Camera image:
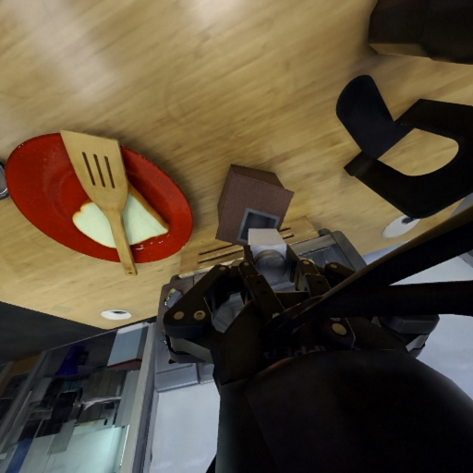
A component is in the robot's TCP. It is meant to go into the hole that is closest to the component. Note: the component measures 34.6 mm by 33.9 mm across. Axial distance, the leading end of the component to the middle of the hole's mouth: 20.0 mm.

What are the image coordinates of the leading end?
(261, 241)
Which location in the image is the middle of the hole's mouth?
(257, 229)
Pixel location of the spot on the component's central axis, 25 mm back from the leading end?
(264, 249)
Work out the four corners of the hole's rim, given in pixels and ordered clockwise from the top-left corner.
(248, 211), (276, 219), (266, 245), (240, 238)
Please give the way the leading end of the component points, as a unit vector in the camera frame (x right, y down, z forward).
[0.02, -0.34, 0.94]
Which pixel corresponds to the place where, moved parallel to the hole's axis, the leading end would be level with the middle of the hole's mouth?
(259, 235)
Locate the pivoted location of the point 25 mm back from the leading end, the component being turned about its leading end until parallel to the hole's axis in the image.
(264, 250)
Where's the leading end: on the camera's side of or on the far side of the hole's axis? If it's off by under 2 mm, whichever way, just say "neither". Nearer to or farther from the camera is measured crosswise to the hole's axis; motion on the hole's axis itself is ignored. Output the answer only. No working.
far side
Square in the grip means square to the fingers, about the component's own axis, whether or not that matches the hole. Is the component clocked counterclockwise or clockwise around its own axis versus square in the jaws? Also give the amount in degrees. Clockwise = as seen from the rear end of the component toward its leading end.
0 degrees
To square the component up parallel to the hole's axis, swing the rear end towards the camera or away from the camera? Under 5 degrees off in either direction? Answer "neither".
neither
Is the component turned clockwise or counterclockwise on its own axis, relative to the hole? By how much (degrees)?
16 degrees counterclockwise
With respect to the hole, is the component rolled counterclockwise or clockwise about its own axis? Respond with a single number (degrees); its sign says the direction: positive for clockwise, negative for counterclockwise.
-16
